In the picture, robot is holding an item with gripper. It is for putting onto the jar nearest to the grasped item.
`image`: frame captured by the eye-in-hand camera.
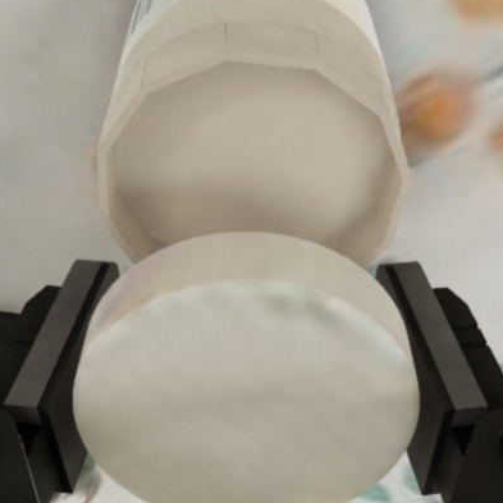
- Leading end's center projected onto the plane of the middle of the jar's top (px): [247, 322]
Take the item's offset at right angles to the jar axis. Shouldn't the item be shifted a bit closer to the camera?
Yes
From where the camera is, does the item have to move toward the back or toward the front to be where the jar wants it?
front
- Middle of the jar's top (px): [253, 199]
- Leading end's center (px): [247, 368]
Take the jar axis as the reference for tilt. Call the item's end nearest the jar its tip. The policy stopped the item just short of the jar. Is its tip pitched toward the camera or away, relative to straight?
Its tip is pitched away from the camera.
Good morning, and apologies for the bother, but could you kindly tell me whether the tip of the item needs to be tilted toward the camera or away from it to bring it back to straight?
Toward
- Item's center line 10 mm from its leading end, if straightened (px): [247, 415]
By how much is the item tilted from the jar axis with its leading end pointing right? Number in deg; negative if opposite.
0
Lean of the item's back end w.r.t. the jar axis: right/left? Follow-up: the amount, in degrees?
0°
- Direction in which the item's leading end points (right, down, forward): [-0.01, -0.61, 0.79]
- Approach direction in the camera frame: [-0.01, -0.71, 0.71]
